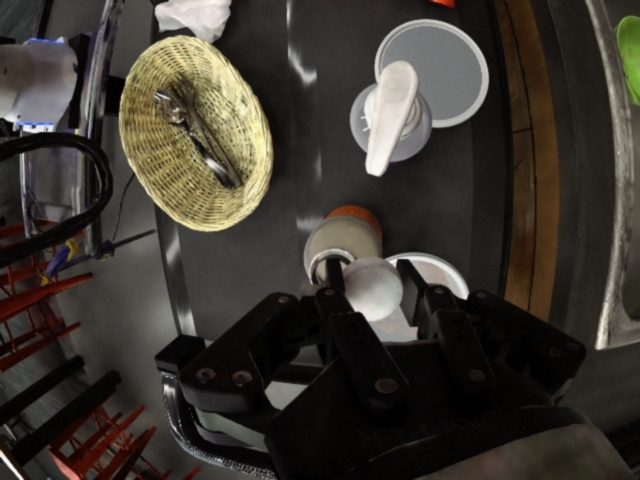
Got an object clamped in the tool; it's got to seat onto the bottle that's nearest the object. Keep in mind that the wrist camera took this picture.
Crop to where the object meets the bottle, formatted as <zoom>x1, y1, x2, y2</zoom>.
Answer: <zoom>270, 160, 460, 350</zoom>
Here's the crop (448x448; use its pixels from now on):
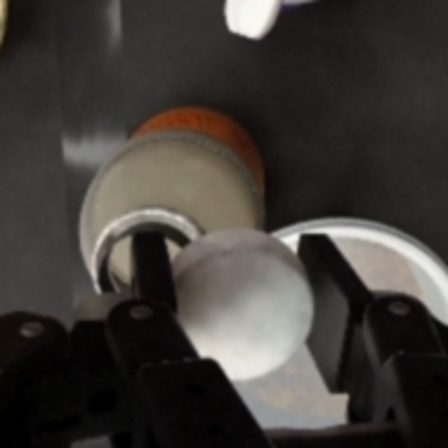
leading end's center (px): (233, 297)
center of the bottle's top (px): (154, 272)
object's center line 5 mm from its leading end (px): (236, 309)
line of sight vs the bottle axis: 21°
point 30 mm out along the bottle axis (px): (135, 314)
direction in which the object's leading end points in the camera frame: [0.02, -0.40, 0.92]
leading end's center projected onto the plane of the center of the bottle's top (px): (238, 255)
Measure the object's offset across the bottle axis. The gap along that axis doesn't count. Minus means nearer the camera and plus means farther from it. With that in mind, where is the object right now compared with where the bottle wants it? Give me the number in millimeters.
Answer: -11.1 mm
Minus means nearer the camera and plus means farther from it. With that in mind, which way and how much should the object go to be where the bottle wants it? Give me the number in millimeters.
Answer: +11.1 mm
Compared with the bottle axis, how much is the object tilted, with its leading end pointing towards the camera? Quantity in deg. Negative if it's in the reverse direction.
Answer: 8
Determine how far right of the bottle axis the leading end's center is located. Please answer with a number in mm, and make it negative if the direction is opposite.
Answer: 20.7
